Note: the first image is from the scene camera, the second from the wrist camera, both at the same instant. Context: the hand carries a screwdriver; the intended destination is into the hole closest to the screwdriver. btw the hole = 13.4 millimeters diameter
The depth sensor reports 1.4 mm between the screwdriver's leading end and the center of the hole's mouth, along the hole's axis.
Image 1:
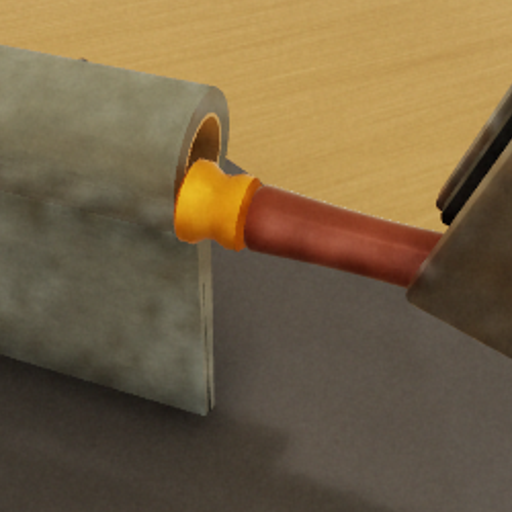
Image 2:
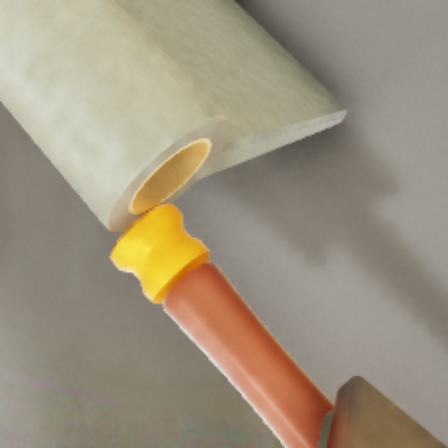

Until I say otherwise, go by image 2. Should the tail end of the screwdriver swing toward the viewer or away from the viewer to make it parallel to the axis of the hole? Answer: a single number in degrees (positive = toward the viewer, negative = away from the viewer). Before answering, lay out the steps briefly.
If it were straight, the screwdriver would be seen about 75° from end-on
It's seen about 77° from end-on
Its tail end leans 77 - 75 = 2° away from the viewer, so its leading end points toward the viewer
Final answer: 2
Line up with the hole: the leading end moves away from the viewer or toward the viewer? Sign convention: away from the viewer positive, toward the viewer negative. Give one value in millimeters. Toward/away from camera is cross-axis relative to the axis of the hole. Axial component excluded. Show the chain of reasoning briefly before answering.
Image 2: leading end at (140, 229), hole at (170, 176)
Image 1: leading end at (187, 198), hole at (203, 161)
Let g be the gap along the axis, d the offset away from image 2's camera, and s the offset to the right in image 2
s ≈ -7.9 mm
In image 2 it looks 2.5 mm out along the axis: 0.96 g + 0.28 d + 0.01 s = 2.5
In image 1 it looks 5.4 mm across the axis (down is positive): 0.99 d - 0.1 s = 5.4
Solving: g = 1.3 mm, d = 4.7 mm
Final answer: -4.7
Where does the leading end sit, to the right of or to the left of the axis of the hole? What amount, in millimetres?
7.9 mm left
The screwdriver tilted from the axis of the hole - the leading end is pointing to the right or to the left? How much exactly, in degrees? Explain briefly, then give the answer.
Leading end at (140, 229)
30 mm back along its center line: (291, 404)
If it were straight, that would be at (289, 405)
The difference has a component of 1.4 px to the right
At about 7.9 px/mm, that's 1.4 / 7.9 = 0.2 mm
Its tail end leans asin(0.2 / 30) = 0° that way
Final answer: 0 degrees
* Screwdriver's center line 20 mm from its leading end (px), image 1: (327, 235)
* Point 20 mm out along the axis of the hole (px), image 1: (336, 191)
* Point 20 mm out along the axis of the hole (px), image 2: (272, 290)
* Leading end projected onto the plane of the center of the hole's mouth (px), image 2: (133, 221)
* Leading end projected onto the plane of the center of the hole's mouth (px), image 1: (178, 196)
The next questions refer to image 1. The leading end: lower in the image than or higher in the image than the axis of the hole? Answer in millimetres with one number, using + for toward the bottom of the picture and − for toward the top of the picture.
5.6
